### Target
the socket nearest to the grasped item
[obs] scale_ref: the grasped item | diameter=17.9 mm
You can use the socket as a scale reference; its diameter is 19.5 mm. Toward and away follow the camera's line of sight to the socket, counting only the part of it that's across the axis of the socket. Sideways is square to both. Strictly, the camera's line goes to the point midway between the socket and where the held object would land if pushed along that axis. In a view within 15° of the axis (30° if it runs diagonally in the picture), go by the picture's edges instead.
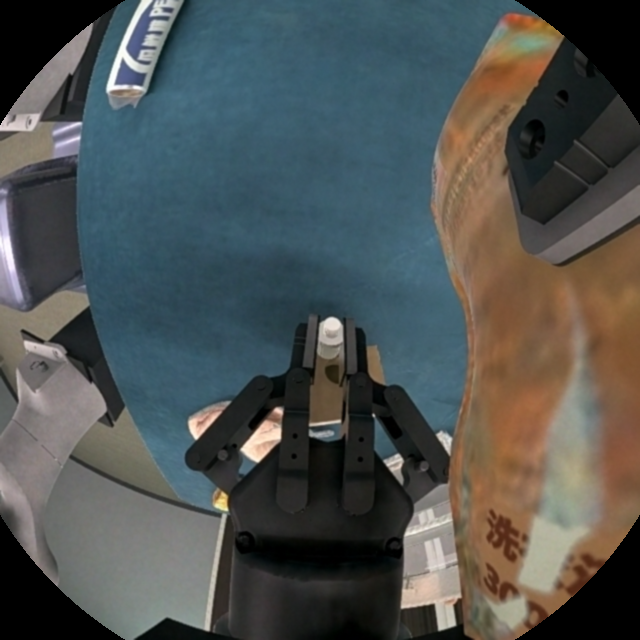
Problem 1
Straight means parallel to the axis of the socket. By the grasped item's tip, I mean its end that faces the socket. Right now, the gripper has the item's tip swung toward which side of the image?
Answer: Right
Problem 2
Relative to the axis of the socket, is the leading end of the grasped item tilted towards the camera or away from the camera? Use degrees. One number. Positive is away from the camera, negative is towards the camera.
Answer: -7
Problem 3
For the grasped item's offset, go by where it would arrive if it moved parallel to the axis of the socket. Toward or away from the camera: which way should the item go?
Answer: Toward the camera
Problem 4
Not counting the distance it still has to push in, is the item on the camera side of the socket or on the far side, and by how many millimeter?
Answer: On the far side, 2.8 mm.
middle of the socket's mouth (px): [338, 370]
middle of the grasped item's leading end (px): [327, 349]
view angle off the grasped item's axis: 31 degrees
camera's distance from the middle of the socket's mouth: 18.0 cm
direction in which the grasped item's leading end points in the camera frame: [-0.07, 0.61, 0.79]
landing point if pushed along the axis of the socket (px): [324, 358]
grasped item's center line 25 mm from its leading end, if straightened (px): [334, 333]
